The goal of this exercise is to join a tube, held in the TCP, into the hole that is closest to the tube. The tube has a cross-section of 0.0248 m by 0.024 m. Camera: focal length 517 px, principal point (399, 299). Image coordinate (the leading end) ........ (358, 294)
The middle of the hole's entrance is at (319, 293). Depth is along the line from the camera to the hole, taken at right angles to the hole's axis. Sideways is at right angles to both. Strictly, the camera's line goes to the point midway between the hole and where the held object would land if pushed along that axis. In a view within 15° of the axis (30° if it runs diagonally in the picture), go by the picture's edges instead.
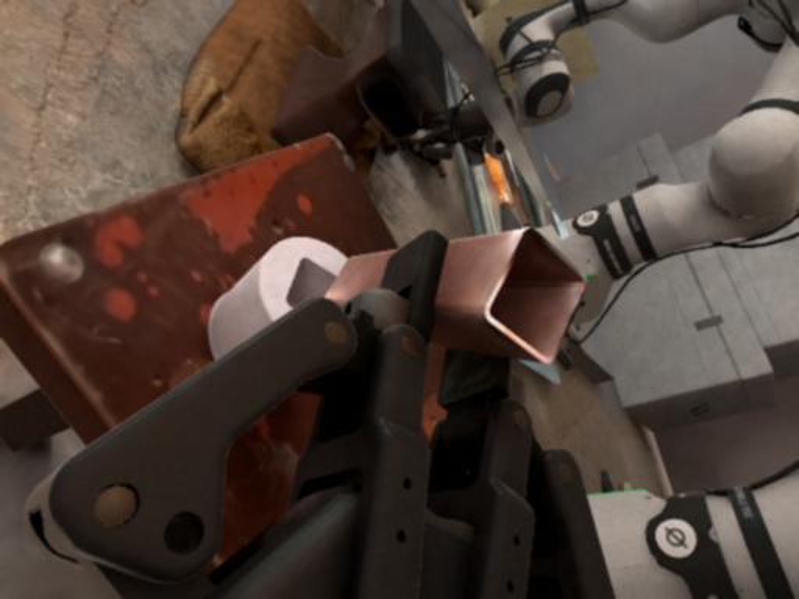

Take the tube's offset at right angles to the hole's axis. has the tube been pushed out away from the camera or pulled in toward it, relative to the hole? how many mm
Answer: pushed out away from the camera, 9 mm
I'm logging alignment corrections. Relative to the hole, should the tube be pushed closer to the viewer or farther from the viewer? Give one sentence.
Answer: It should be pushed closer to the viewer.
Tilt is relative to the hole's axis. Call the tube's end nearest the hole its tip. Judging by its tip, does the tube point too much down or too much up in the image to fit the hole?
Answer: up
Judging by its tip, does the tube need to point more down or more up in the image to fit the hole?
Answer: down
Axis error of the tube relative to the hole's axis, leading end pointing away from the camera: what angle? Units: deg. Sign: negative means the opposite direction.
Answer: +25
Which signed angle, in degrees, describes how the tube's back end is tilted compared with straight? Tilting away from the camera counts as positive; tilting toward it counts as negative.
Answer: -25°
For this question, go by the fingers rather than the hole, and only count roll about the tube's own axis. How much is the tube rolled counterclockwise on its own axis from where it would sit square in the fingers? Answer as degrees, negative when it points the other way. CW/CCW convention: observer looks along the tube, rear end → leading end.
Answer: -1
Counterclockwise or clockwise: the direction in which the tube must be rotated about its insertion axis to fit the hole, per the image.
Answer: counterclockwise
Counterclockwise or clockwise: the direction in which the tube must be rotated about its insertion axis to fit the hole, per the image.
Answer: counterclockwise
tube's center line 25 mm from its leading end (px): (384, 295)
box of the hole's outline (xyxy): [284, 255, 350, 332]
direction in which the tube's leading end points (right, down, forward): [-0.46, -0.01, 0.89]
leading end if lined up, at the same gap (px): (330, 284)
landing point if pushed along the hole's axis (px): (346, 303)
